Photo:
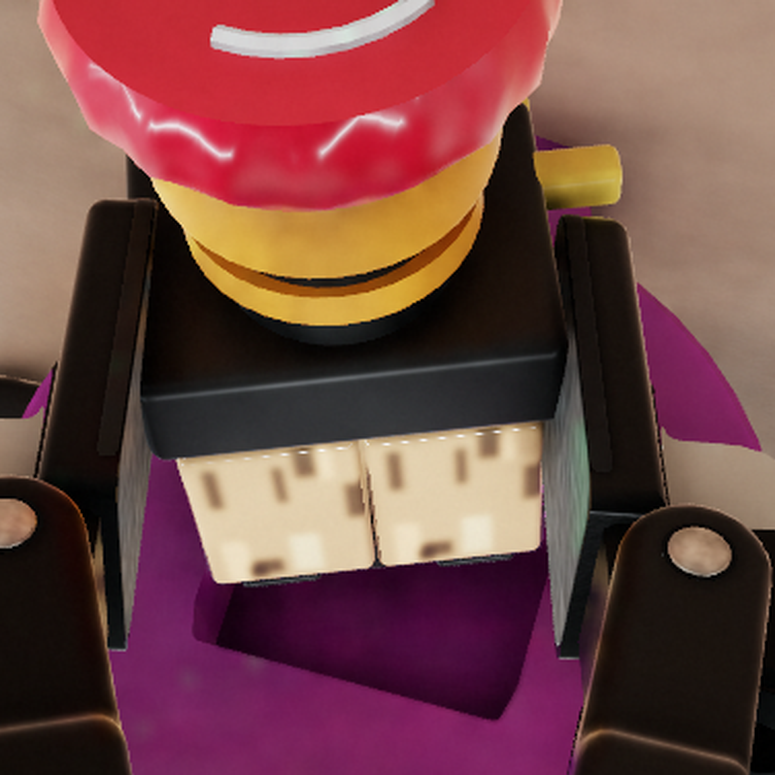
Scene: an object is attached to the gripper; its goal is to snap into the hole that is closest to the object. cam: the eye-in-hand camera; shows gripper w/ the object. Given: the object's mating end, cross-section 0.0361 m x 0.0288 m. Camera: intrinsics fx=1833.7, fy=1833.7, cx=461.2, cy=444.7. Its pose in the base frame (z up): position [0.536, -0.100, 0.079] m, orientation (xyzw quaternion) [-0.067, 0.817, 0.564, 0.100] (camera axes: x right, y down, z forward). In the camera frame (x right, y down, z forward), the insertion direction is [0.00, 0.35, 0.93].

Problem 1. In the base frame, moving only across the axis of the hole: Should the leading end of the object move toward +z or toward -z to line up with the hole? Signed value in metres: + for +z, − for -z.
0.0064
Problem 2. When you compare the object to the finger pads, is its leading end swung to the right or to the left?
right
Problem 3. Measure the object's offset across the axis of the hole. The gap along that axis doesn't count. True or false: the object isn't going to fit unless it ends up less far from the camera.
True
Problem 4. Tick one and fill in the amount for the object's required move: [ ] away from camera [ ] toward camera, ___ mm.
Toward camera, 6.9 mm
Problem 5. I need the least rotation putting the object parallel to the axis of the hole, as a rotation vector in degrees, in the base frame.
[-10, 0, -4]
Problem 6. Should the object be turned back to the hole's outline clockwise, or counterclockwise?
clockwise
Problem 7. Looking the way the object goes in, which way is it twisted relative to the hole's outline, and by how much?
Counterclockwise, 22°
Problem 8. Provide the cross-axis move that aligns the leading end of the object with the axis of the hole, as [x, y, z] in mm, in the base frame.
[-2.7, 0.0, 6.4]
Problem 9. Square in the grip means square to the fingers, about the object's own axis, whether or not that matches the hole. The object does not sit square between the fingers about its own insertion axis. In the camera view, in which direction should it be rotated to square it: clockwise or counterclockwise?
Clockwise
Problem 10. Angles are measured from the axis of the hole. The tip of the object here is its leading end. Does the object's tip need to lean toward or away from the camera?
It needs to lean away from the camera.
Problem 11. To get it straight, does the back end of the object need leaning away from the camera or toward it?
Toward the camera
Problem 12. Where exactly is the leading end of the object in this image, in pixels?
(371, 485)
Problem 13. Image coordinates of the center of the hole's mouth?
(381, 554)
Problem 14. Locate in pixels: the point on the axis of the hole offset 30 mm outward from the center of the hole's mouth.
(367, 462)
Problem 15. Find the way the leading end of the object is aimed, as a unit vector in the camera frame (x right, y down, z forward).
[0.02, 0.52, 0.86]
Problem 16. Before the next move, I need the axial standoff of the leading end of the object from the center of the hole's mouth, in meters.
0.0041
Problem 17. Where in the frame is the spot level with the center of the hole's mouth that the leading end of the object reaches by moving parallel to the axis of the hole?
(373, 497)
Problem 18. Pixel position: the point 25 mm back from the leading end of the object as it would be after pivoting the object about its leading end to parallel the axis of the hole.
(358, 401)
